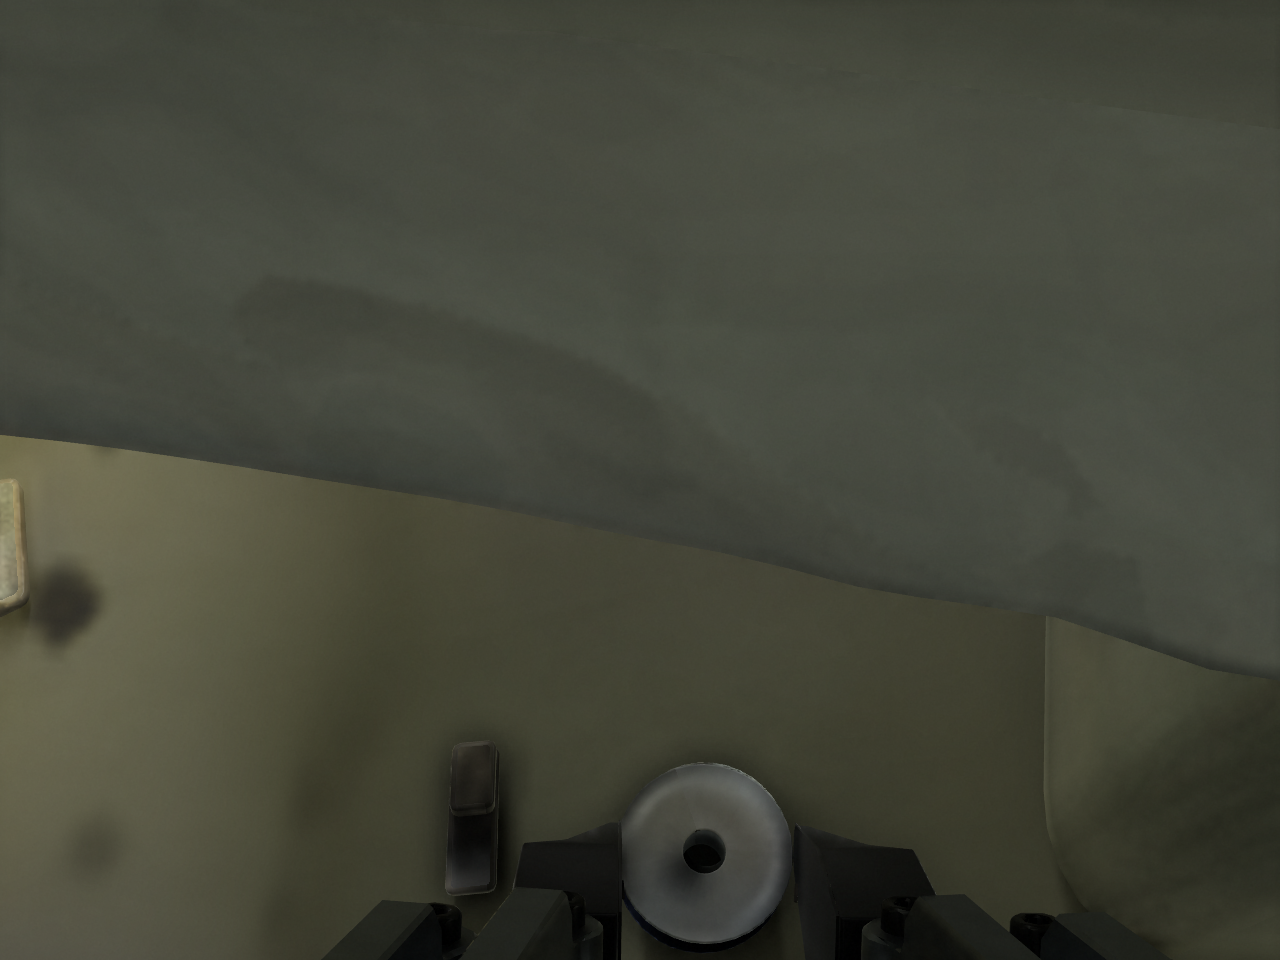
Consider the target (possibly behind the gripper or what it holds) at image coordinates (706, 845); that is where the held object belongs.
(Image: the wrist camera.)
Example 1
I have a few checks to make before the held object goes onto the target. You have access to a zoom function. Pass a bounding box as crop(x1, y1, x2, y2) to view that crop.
crop(540, 630, 870, 960)
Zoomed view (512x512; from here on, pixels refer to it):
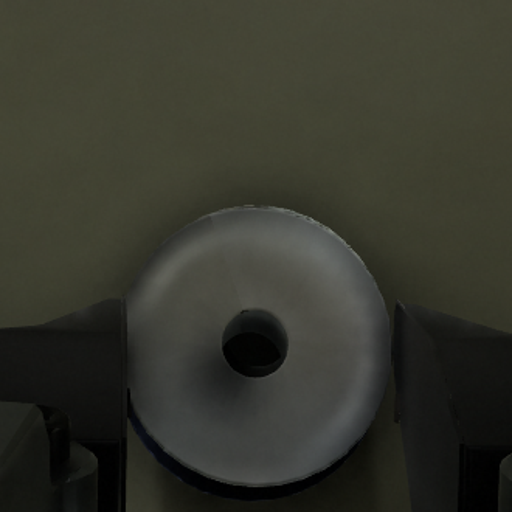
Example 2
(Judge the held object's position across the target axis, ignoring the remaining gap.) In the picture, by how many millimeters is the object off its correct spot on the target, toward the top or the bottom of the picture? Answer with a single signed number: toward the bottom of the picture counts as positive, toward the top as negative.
+3.3 mm
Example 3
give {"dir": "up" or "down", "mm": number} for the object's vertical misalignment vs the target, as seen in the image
{"dir": "down", "mm": 3.3}
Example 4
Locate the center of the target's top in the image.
[258, 334]
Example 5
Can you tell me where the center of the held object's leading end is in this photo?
[249, 365]
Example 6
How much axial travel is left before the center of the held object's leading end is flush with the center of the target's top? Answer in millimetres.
Can't tell exactly when looking along the axis: probably 0 to 8 mm. A side view would help.
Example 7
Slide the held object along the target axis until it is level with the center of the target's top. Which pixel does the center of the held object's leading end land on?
[248, 368]
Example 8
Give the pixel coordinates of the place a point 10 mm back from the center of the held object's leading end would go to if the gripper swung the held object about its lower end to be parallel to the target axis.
[257, 348]
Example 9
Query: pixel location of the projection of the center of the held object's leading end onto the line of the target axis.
[259, 330]
